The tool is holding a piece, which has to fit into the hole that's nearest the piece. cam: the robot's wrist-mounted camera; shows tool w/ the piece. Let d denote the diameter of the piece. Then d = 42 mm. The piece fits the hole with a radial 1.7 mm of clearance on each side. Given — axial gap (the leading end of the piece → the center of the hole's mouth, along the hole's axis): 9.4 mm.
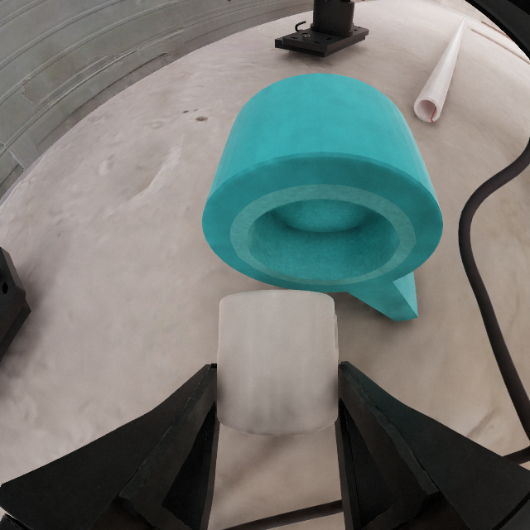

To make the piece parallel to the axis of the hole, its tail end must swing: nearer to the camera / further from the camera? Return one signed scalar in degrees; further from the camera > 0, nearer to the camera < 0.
-8
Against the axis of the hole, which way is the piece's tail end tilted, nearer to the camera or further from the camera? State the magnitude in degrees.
further, 8°
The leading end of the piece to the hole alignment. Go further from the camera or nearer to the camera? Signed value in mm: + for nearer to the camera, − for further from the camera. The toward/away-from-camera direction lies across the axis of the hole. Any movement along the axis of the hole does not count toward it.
23.8
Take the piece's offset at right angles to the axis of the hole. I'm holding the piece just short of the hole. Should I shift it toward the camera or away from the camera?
I should shift it toward the camera.
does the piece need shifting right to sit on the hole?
yes
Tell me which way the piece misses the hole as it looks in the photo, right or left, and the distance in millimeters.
Left, 13.7 millimeters
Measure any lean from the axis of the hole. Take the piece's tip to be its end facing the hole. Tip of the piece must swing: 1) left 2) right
2
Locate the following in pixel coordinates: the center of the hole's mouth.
[322, 249]
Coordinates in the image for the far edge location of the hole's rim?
[315, 280]
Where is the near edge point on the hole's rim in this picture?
[332, 198]
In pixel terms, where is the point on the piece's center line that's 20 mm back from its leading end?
[277, 356]
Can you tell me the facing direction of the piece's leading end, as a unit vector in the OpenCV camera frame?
[0.00, -0.95, 0.32]
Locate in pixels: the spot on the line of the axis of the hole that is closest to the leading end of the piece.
[321, 278]
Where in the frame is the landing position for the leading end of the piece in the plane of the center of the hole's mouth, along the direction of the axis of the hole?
[279, 278]
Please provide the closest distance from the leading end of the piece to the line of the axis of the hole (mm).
27.4 mm
